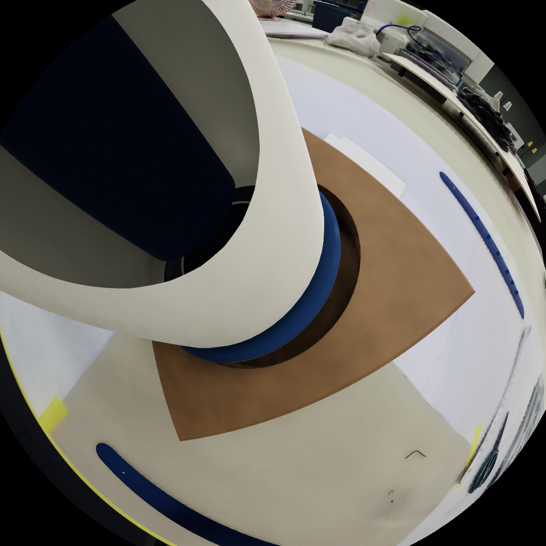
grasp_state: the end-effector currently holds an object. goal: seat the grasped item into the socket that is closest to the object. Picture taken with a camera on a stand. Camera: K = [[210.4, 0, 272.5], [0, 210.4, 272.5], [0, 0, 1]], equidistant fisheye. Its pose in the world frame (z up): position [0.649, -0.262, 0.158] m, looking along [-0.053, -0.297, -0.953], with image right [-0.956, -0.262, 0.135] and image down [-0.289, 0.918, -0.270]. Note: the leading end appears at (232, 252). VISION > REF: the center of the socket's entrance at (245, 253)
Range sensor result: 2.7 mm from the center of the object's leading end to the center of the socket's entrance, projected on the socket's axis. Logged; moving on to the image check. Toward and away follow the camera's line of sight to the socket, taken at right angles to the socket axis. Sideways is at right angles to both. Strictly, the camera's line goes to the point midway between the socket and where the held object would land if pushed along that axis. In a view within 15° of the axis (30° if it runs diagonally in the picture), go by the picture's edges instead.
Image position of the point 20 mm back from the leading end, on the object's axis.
(186, 209)
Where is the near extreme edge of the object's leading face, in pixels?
(307, 327)
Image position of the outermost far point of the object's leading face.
(192, 212)
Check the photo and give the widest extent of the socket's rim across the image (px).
210
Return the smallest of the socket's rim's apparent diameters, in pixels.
175
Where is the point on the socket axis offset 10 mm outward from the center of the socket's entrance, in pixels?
(227, 235)
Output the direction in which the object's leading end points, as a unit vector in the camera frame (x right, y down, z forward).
[0.33, 0.38, 0.86]
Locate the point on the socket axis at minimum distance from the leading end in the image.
(241, 249)
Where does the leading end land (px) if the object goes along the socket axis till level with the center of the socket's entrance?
(236, 257)
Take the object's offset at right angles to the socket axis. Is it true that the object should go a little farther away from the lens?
No
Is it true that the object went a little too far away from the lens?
Yes
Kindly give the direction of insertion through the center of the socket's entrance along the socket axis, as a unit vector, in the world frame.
[-0.47, 0.00, -0.88]
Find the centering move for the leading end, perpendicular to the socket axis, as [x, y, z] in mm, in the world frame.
[-2.2, -1.3, 1.2]
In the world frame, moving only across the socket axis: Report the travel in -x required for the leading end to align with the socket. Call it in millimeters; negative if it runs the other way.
2.2
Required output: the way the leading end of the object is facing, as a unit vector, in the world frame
[-0.47, 0.00, -0.88]
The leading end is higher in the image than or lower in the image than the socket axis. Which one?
lower
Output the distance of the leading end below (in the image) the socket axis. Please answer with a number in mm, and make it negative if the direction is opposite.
2.5
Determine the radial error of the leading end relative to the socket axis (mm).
2.9
